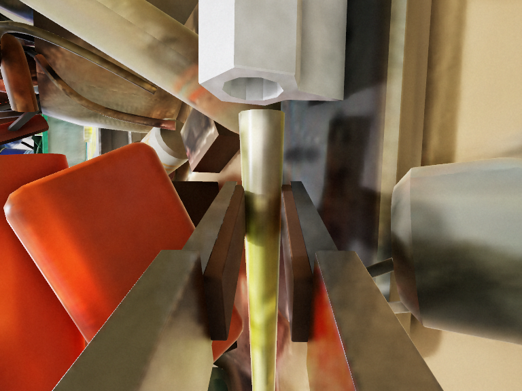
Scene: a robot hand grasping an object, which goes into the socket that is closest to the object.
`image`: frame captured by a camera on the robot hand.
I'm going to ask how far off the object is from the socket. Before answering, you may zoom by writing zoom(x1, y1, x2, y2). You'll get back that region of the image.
zoom(120, 40, 380, 300)
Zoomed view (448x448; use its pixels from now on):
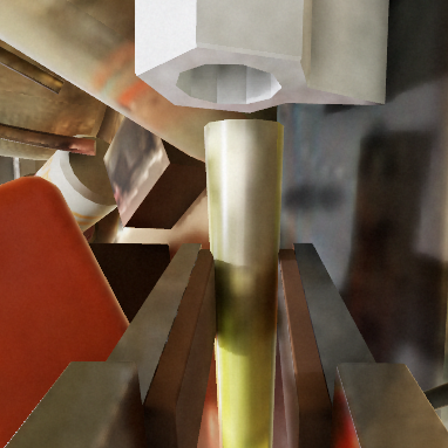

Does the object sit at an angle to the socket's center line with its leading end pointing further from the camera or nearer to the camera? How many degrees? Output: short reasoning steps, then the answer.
If it were straight, the object would be seen about 75° from end-on
It's seen about 82° from end-on
Its back end leans 82 - 75 = 7° further from the camera, so its leading end points nearer to the camera
So: 7° nearer

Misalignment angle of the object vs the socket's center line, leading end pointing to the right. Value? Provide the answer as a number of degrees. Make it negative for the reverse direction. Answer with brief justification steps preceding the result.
Leading end at (243, 126)
50 mm back along its center line: (245, 386)
If it were straight, that would be at (238, 397)
The difference has a component of 7.6 px to the right
At about 5.17 px/mm, that's 7.6 / 5.17 = 1.5 mm
Its back end leans asin(1.5 / 50) = 2° that way, so its leading end points to the left
So: -2

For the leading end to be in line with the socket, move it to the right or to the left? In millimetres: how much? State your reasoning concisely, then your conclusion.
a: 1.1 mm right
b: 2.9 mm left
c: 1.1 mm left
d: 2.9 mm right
Leading end at (243, 126), socket at (228, 86)
Gap along the axis ≈ 7.8 mm
Pushed straight in, it lands at (244, 82)
Its miss has a component of 16.2 px to the right
Scale that way ≈ 5.5 px/mm
Offset = 16.2 / 5.5 = 2.9 mm
So: b

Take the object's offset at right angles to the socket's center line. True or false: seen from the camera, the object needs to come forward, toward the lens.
False

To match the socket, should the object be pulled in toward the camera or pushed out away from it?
Pushed out

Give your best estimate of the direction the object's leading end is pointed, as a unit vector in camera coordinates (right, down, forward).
[-0.01, -0.99, -0.17]
